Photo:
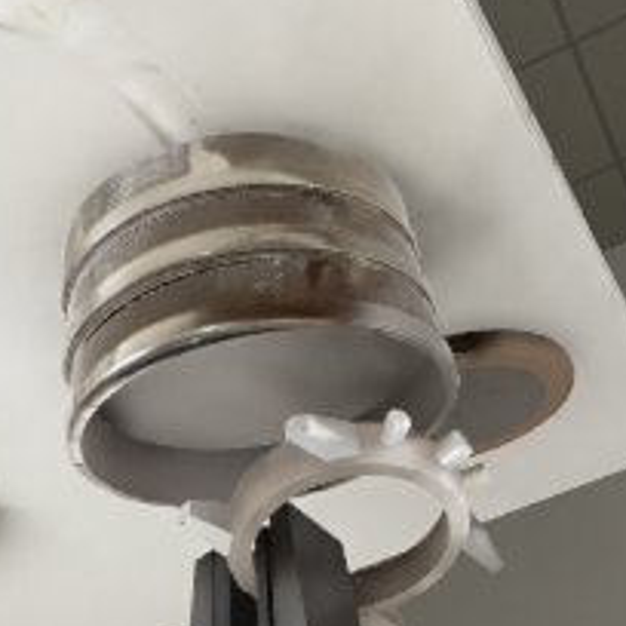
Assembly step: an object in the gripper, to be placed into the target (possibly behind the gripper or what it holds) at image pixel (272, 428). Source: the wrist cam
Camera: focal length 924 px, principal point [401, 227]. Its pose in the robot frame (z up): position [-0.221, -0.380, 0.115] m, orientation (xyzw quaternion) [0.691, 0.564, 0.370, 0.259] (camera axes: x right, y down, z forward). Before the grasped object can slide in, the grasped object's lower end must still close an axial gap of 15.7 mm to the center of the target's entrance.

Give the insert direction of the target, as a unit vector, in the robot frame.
[0.00, 0.00, -1.00]

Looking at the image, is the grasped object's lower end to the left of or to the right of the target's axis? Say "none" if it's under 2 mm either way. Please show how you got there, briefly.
Leading end at [345, 503], target at [272, 428]
Gap along the axis ≈ 15.7 mm
Pushed straight in, it lands at [329, 420]
Its miss has a component of 58.0 px right
Scale that way ≈ 5.69 px/mm
Offset = 58.0 / 5.69 = 10.2 mm
Answer: right

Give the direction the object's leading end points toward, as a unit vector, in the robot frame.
[0.34, -0.01, -0.94]

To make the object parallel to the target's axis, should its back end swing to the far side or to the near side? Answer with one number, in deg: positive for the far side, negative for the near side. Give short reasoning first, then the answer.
If it were straight, the object would be seen about 69° from end-on
It's seen about 49° from end-on
Its back end leans 69 - 49 = 20° to the near side, so its leading end points to the far side
Answer: +20

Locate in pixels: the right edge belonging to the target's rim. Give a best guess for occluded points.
[448, 393]

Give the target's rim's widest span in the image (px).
372 px

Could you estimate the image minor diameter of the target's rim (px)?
166 px

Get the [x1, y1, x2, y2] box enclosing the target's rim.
[80, 328, 448, 506]

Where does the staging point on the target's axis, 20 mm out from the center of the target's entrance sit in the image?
[288, 539]

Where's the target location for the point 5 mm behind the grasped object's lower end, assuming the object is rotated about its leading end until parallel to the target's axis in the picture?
[350, 532]
